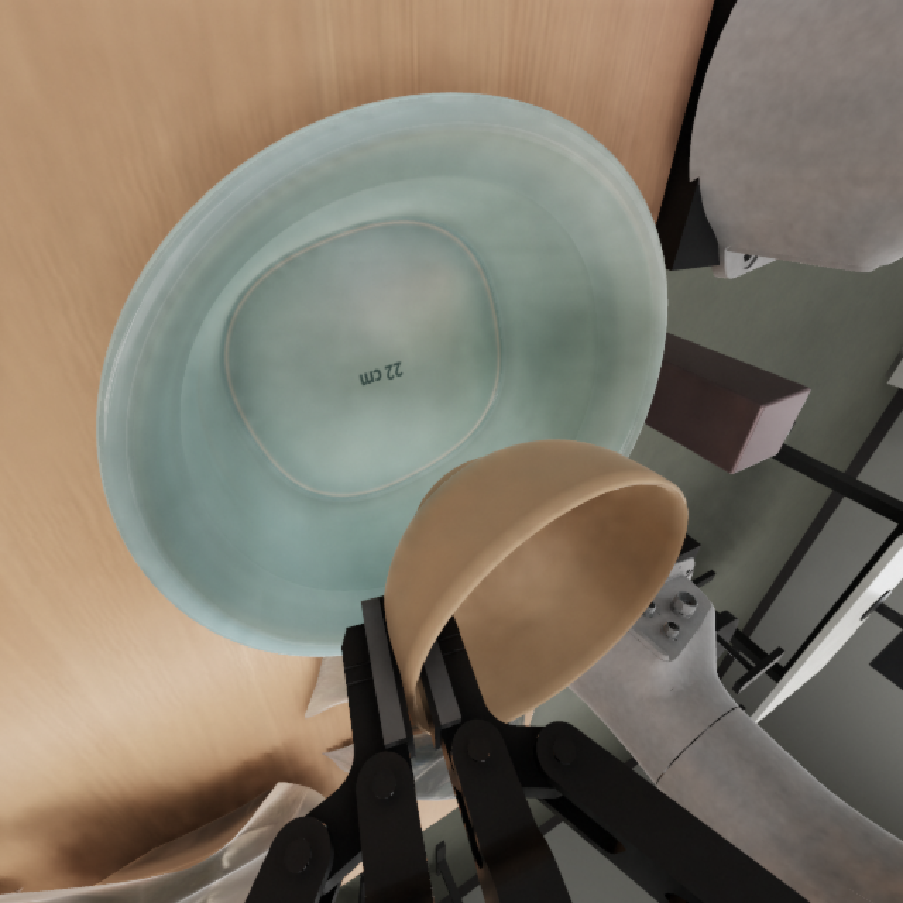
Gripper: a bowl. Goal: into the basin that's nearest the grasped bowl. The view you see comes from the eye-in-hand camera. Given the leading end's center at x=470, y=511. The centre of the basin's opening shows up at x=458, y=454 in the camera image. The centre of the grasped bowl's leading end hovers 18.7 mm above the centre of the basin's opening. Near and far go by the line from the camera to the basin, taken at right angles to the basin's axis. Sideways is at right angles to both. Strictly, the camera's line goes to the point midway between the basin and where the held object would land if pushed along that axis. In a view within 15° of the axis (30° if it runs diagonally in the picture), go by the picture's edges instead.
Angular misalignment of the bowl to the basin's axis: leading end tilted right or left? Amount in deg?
0 degrees
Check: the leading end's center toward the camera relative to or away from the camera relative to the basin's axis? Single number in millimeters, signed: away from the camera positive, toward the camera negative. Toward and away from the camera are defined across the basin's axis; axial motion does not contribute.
8
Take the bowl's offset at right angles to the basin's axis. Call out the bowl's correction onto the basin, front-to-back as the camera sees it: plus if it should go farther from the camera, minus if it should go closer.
-8 mm
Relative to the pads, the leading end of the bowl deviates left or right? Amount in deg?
Left, 12 degrees
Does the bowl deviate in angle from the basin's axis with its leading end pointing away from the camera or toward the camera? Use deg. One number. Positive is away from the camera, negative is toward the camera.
-1
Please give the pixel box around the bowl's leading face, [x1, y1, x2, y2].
[412, 456, 522, 560]
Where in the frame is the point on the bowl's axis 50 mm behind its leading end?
x=558, y=613
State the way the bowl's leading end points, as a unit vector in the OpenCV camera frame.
[-0.49, -0.51, 0.70]
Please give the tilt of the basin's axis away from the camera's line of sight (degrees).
45 degrees
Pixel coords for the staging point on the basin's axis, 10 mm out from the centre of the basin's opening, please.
x=471, y=467
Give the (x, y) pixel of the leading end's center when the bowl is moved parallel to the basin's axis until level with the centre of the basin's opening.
x=446, y=483
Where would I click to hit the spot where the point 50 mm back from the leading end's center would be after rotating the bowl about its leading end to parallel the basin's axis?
x=556, y=613
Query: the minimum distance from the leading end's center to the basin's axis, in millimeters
14 mm
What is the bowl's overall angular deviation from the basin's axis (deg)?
1 degree
